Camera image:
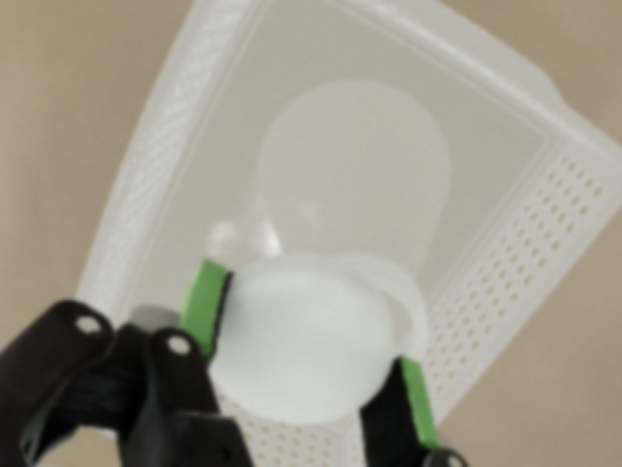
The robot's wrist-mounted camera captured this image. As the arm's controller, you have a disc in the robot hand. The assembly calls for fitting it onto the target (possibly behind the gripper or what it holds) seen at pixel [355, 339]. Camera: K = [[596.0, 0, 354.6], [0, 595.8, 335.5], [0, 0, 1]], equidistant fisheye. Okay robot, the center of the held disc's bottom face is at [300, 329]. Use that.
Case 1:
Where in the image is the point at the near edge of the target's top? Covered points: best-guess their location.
[361, 273]

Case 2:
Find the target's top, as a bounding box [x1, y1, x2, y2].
[281, 273, 429, 395]

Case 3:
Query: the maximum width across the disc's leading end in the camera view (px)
180 px

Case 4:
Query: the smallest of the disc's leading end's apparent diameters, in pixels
144 px

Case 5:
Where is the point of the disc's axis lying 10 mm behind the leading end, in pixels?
[299, 351]

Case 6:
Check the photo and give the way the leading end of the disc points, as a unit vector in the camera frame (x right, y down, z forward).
[-0.03, -0.60, 0.80]

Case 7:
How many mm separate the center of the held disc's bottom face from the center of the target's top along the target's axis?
6.7 mm

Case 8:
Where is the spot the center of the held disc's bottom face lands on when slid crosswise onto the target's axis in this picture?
[355, 351]

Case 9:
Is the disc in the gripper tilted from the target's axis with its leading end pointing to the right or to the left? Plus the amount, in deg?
left, 2°

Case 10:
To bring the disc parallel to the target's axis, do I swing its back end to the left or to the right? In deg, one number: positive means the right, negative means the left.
-2

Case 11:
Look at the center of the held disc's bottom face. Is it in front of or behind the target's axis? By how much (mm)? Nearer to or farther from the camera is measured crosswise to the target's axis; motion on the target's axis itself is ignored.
in front, 6.6 mm

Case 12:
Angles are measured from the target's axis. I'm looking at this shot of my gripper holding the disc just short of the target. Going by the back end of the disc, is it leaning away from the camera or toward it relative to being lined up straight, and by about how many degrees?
Away from the camera, 3°

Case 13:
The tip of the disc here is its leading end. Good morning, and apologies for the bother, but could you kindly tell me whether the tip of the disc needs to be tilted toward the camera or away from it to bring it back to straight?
Away
